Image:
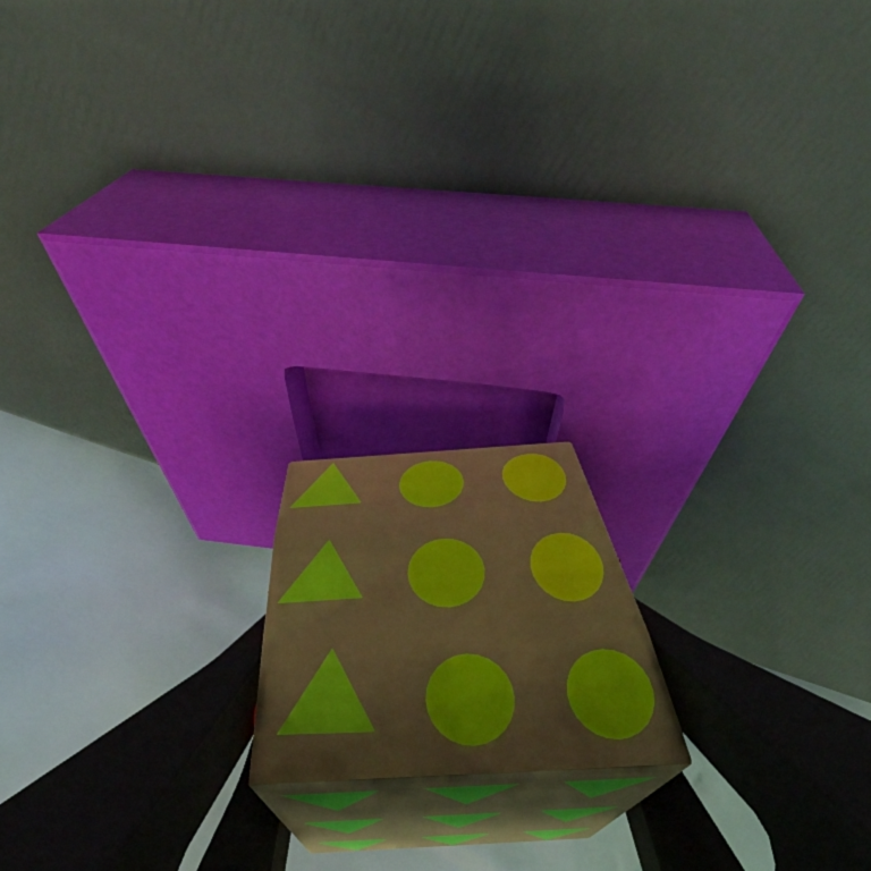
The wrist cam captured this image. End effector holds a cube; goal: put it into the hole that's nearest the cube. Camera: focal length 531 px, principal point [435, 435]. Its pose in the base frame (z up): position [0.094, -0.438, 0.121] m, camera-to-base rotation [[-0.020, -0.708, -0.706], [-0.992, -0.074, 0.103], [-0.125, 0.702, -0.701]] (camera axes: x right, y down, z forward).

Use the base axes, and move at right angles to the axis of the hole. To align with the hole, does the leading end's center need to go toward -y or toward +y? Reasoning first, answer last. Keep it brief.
Move to the right ≈ -6.5 mm, along [-0.13, -0.99, 0.00]
Move further from the camera ≈ -1.6 mm, along [-0.99, 0.13, 0.00]
y: -6.5 × -0.99 + -1.6 × 0.13 = 6.2 mm
Answer: +y
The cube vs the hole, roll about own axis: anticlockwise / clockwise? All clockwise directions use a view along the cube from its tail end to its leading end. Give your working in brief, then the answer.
Across its leading end, its midline runs from [318, 540] to [558, 523]
Matched to the hole, that would run from [316, 535] to [556, 528]
So it's rolled about 4° anticlockwise
Answer: Anticlockwise
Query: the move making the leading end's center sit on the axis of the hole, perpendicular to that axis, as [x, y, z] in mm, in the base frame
[2.5, 6.2, 0.0]
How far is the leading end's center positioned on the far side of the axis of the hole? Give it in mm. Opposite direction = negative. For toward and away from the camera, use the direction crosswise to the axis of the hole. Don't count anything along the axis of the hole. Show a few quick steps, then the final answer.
Leading end at [438, 532], hole at [421, 473]
Gap along the axis ≈ 15.7 mm
Pushed straight in, it lands at [445, 481]
Its miss has a component of 4.1 px further from the camera
Scale that way ≈ 2.51 px/mm
Offset = 4.1 / 2.51 = 1.6 mm
Answer: 1.6
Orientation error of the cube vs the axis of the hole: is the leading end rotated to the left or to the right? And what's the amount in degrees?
10 degrees left
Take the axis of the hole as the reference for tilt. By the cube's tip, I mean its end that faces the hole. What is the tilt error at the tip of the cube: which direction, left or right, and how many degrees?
Left, 10°
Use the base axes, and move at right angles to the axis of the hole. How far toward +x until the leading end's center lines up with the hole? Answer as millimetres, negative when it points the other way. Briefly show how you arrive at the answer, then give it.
Move to the right ≈ -6.5 mm, along [-0.13, -0.99, 0.00]
Move further from the camera ≈ -1.6 mm, along [-0.99, 0.13, 0.00]
x: -6.5 × -0.13 + -1.6 × -0.99 = 2.4 mm
Answer: 2.4
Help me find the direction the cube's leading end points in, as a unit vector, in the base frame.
[0.00, 0.17, -0.99]
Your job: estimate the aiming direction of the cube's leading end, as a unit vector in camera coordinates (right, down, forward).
[-0.05, -0.71, 0.71]
